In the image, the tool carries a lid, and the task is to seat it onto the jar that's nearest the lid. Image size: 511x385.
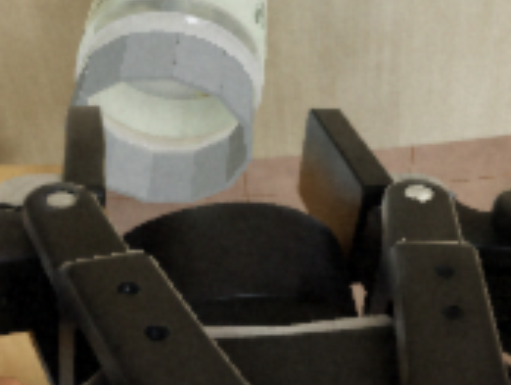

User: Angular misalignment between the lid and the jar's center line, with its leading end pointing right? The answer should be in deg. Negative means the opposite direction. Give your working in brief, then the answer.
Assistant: Leading end at [216, 280]
10 mm back along its center line: [223, 324]
If it were straight, that would be at [213, 324]
The difference has a component of 9.7 px right
At about 5.48 px/mm, that's 9.7 / 5.48 = 1.8 mm
Its back end leans asin(1.8 / 10) = 10° that way, so its leading end points left
Final answer: -10

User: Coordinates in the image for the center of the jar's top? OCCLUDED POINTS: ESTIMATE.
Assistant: [158, 144]

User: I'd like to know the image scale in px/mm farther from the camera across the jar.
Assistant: 3.0

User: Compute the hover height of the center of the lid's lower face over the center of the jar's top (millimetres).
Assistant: 36.4 mm

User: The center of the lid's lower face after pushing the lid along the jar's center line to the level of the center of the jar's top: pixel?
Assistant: [227, 144]
